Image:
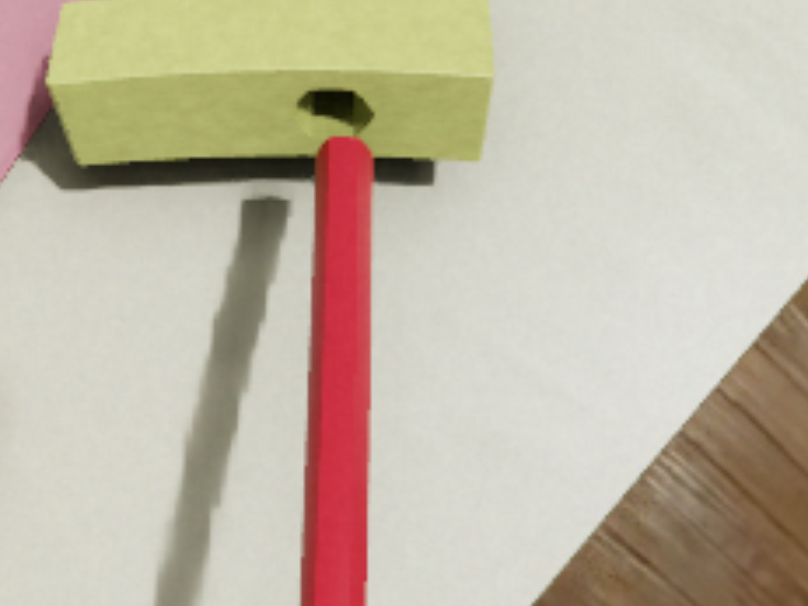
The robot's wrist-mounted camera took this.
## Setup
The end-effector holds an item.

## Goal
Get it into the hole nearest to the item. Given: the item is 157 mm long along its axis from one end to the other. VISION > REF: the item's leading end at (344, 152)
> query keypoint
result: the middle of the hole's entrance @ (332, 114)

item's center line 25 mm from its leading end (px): (341, 272)
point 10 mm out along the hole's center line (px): (330, 157)
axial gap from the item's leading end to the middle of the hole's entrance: 10.2 mm
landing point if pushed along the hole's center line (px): (345, 108)
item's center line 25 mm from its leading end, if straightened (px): (341, 275)

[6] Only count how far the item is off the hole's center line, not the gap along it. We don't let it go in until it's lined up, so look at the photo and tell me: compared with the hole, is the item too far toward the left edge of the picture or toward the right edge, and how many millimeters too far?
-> Toward the right edge, 2.1 mm

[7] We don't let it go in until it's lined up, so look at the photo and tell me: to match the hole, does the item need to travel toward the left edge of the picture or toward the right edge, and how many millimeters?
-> Toward the left edge, 2.1 mm

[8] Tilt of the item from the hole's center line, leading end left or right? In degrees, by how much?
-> 0°

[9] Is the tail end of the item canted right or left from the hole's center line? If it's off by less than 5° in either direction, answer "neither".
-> neither

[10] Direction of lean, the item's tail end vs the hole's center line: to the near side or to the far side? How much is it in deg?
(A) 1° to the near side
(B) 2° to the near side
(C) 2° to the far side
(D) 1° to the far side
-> B

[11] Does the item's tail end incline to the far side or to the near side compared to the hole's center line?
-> near side

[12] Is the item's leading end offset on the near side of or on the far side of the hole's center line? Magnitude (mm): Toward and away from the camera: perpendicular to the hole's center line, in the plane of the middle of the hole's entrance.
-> 1.7 mm to the near side

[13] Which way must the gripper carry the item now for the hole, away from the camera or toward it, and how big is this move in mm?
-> Away from the camera, 1.7 mm.
